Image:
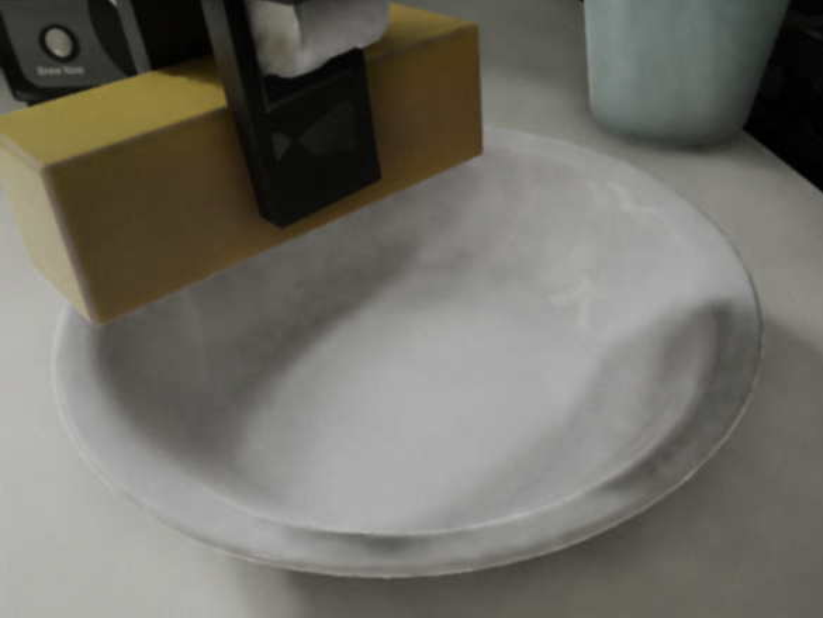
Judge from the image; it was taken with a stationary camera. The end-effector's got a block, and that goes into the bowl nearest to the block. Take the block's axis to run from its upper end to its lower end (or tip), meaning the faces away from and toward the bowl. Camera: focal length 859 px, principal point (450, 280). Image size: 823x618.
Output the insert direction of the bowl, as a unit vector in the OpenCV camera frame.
[0.02, 0.80, 0.60]

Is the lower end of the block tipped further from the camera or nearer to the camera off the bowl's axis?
nearer

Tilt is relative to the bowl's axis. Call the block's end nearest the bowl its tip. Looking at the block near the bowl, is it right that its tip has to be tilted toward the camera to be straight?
No

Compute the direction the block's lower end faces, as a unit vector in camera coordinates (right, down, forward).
[0.06, 0.84, 0.54]

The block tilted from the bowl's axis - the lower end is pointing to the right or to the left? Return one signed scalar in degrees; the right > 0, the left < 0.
2

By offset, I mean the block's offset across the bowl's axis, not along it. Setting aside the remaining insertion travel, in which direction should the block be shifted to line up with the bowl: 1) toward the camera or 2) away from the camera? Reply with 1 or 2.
2

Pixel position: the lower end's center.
(278, 207)

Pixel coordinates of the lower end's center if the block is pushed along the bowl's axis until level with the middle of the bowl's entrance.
(292, 292)

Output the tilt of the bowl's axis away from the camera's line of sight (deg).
54°

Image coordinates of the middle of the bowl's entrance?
(407, 276)
